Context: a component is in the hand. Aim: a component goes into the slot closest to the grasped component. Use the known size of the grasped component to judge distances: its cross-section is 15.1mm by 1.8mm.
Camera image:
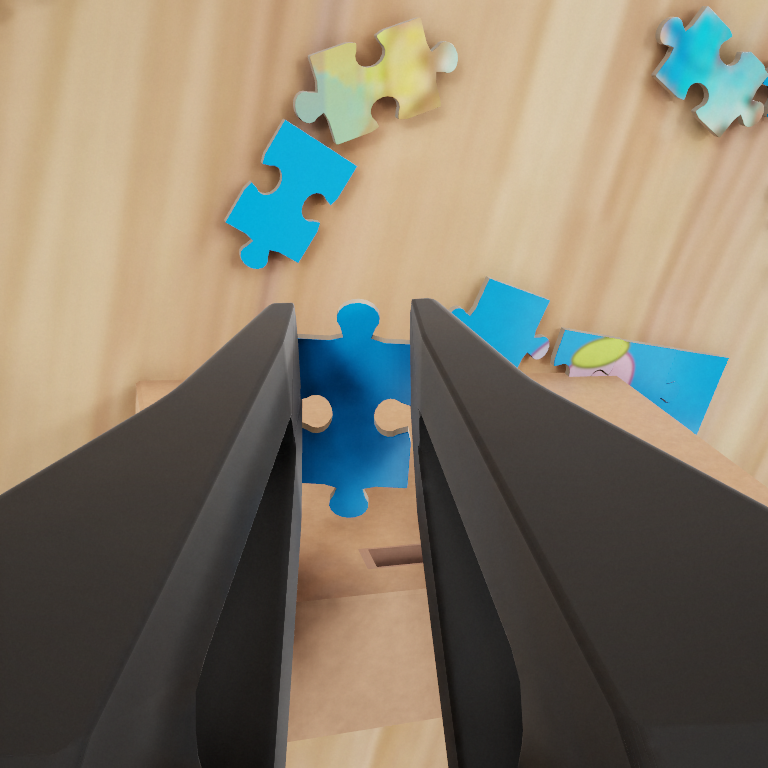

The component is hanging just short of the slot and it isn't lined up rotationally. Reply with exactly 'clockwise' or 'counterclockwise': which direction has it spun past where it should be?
clockwise
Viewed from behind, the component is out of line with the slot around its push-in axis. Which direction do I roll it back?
Counterclockwise
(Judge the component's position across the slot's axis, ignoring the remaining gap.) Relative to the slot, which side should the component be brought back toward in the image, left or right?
Right
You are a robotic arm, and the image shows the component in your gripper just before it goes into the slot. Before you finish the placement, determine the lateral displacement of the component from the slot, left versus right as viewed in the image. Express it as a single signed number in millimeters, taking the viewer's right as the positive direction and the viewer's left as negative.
-12.0 mm
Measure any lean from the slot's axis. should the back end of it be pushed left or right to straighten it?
right
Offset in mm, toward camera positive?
1.3 mm
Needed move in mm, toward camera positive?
-1.3 mm
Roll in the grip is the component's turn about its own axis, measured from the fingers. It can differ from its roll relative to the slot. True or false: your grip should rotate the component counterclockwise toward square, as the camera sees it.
True
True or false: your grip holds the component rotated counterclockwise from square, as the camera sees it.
False
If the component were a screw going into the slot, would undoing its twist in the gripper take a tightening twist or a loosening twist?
It would take a loosening twist of 2 degrees.
